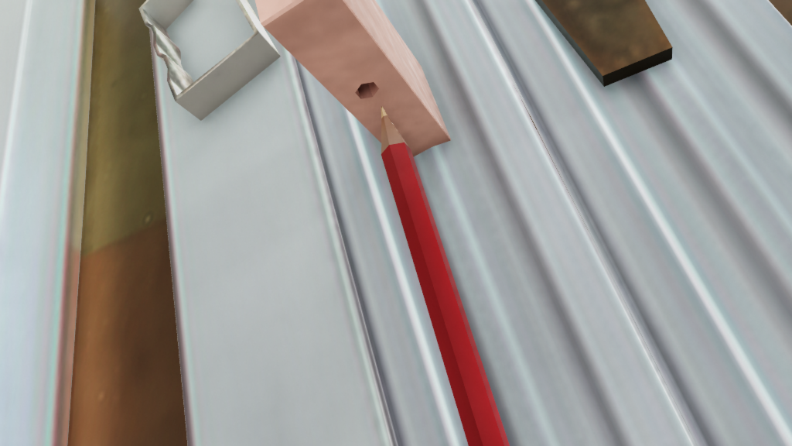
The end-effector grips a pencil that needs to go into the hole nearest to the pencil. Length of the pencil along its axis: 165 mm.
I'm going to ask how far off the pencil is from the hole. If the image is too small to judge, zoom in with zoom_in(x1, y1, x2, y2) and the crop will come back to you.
zoom_in(330, 60, 460, 190)
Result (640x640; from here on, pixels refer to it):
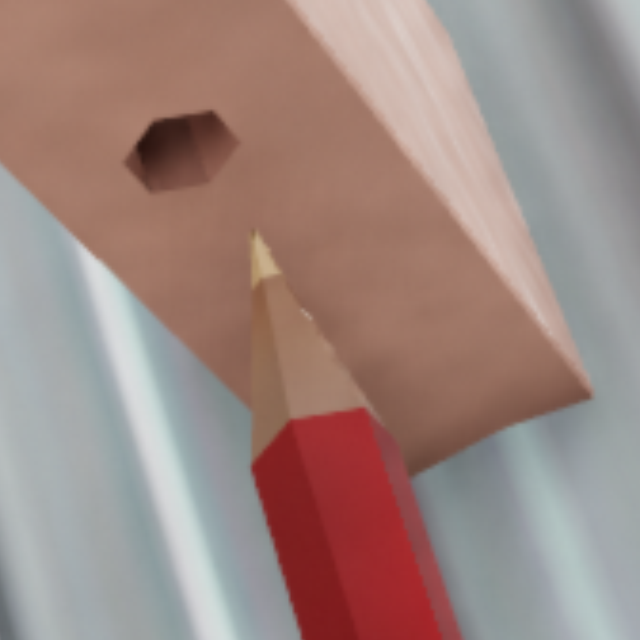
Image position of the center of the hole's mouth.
(181, 152)
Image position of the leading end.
(253, 232)
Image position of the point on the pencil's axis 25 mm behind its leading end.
(366, 588)
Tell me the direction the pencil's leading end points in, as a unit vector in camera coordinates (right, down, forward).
[-0.25, -0.85, 0.47]
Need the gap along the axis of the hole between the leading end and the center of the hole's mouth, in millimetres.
1 mm
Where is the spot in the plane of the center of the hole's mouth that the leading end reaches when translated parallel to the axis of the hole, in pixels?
(247, 216)
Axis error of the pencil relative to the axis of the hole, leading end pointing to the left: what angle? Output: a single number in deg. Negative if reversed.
-1
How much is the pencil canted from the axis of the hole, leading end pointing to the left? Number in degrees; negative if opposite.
-1
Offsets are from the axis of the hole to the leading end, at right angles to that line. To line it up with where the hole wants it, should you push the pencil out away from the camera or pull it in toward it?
Pull in
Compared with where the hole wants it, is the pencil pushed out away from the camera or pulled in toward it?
Pushed out
